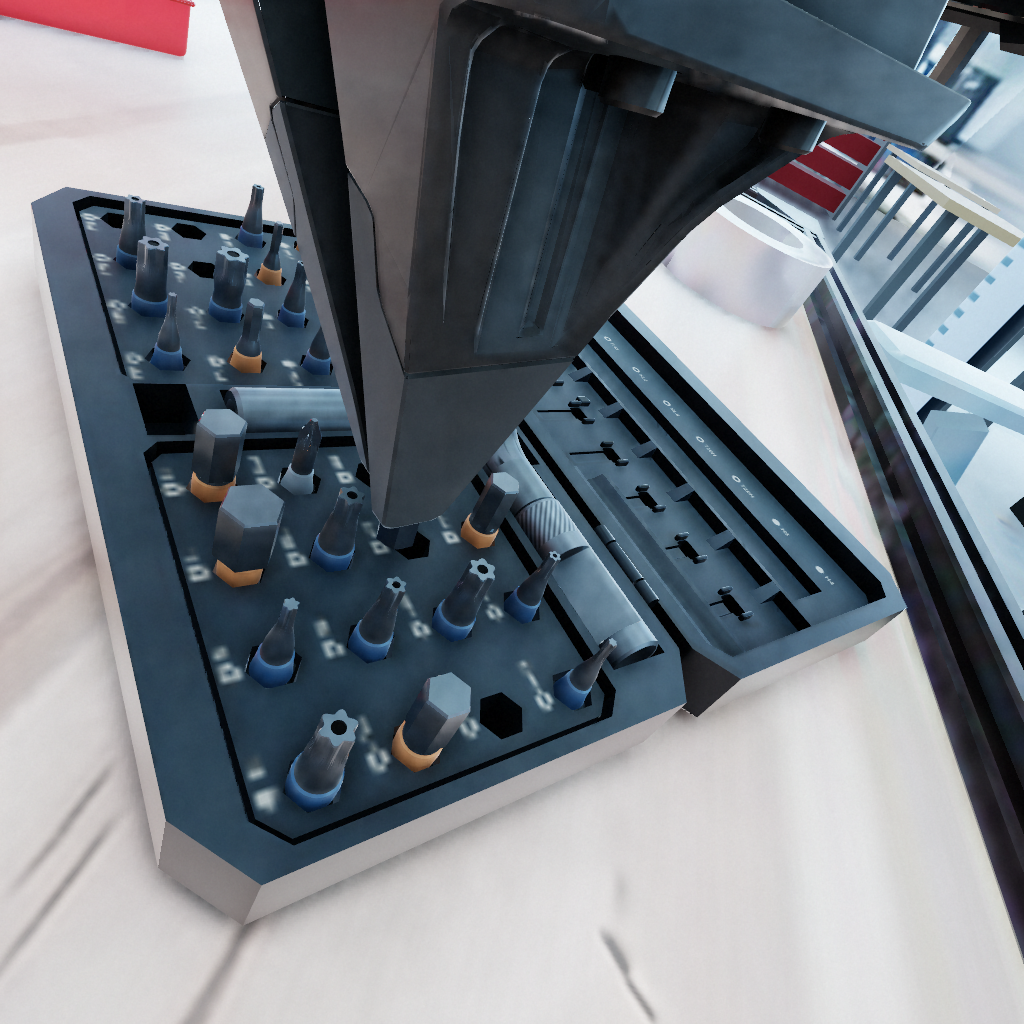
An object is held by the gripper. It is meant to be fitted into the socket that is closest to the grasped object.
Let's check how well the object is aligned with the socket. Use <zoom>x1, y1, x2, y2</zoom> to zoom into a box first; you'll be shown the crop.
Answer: <zoom>310, 500, 440, 630</zoom>
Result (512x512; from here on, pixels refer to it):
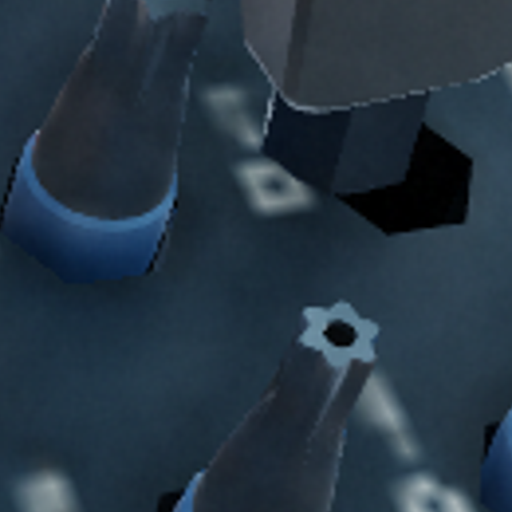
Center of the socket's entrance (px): (397, 172)
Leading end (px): (333, 149)
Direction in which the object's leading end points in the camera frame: [-0.31, 0.74, 0.59]
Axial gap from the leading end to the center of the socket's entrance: 2.8 mm
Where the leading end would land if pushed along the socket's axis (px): (316, 190)
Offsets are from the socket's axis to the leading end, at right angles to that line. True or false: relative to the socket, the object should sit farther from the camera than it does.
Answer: True
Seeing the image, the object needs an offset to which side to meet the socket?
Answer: The right
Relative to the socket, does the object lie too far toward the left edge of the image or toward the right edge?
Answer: It lies too far toward the left edge.
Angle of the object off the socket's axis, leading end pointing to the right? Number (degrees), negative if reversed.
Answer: 5.3
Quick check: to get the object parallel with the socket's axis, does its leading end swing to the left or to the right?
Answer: Left
